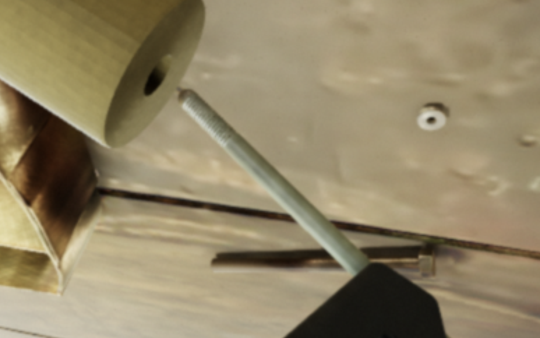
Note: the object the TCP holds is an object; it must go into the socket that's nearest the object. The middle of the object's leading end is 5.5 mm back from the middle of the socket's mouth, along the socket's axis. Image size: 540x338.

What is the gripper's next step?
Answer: Swing the object's tail end 11° up in the image and 9° farther from the camera, pivoting on its leading end. Shift the object 4 mm closer to the camera. Then guide it straight in.
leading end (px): (181, 93)
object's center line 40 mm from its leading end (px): (312, 220)
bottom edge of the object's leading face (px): (175, 100)
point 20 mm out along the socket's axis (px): (236, 124)
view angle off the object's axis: 67°
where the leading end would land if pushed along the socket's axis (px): (161, 80)
